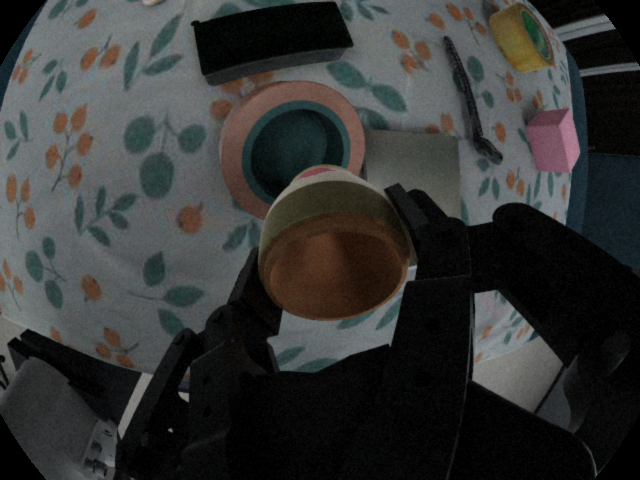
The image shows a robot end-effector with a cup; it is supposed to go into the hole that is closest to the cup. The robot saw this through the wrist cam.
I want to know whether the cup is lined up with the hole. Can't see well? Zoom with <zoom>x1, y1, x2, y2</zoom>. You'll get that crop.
<zoom>190, 60, 470, 340</zoom>
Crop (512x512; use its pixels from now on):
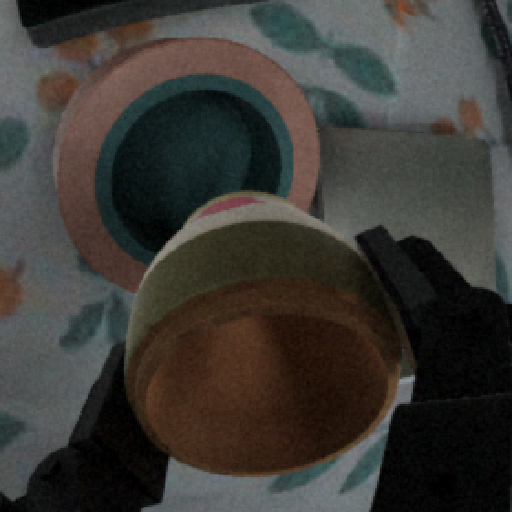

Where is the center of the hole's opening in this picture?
(200,178)

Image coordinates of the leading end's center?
(246,254)

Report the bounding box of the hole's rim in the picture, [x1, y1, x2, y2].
[111, 89, 281, 259]

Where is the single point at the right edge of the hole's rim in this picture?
(281,168)

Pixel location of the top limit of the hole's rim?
(198,89)

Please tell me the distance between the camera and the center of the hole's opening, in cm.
15.0 cm

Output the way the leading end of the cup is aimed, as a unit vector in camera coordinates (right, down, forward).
[-0.07, -0.65, 0.75]

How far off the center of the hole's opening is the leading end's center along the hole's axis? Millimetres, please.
29.7 mm

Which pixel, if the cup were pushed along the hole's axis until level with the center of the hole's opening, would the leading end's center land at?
(209,217)

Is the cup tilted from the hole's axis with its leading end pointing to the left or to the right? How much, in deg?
20° right

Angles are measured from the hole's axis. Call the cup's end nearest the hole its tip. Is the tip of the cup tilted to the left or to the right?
The tip is tilted to the right.

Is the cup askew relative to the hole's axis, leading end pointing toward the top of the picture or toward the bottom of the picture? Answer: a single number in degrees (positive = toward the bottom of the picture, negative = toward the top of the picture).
-4

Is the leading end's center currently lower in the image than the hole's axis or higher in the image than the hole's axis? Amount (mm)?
14.1 mm lower

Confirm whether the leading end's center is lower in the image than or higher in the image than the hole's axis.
lower
